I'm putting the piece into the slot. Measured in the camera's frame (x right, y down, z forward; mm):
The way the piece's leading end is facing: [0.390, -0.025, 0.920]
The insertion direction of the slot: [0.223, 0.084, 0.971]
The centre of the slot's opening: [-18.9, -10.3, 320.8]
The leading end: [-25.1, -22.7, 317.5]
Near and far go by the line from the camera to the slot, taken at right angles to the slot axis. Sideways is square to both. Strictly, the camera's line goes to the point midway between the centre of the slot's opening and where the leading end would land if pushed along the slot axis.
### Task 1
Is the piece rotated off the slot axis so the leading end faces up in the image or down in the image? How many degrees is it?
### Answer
Up, 9.8°
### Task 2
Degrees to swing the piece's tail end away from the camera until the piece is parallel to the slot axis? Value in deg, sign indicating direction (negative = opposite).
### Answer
-6.6
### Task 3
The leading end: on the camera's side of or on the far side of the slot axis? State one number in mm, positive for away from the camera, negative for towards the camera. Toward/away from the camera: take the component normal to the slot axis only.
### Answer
9.8
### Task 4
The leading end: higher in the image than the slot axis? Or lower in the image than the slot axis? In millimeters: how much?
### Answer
Higher, 8.7 mm
